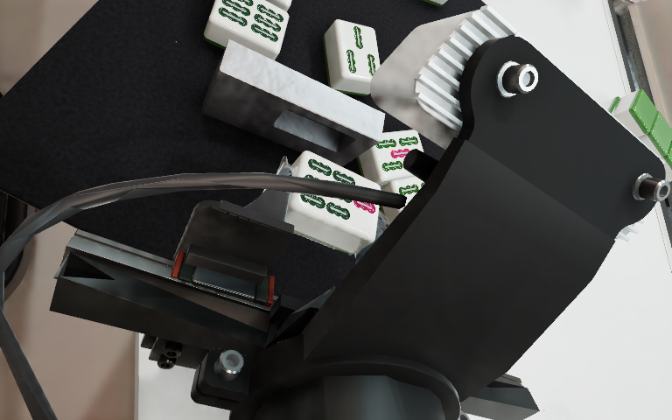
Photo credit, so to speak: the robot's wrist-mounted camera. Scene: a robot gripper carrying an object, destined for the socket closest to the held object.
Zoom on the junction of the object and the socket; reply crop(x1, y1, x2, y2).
crop(190, 0, 460, 270)
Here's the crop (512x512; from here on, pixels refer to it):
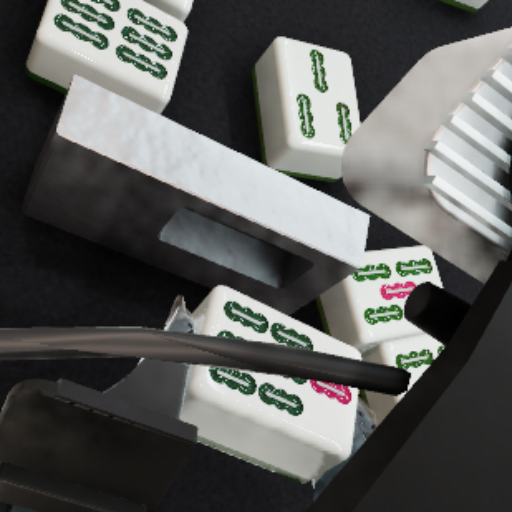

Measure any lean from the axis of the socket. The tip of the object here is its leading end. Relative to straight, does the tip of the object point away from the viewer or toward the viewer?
away

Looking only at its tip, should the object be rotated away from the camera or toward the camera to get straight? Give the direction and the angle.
Toward the camera, 12°

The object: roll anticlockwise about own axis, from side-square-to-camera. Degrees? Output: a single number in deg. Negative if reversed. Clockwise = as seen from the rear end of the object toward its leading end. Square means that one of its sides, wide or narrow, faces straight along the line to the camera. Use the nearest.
-23

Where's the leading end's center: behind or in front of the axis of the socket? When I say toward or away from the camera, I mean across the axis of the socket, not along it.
In front

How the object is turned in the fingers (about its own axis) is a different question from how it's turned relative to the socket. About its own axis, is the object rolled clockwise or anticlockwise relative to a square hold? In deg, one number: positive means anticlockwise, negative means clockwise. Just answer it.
1
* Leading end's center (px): (274,335)
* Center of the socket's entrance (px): (235,250)
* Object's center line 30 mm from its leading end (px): (255,432)
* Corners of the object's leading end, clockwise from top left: (219,278), (365,349), (321,383), (183,320)
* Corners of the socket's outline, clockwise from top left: (182,204), (317,263), (281,290), (154,237)
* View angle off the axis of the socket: 60 degrees
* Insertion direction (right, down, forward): [0.17, -0.92, 0.34]
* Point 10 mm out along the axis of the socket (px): (229,278)
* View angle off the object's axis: 54 degrees
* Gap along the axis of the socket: 37.0 mm
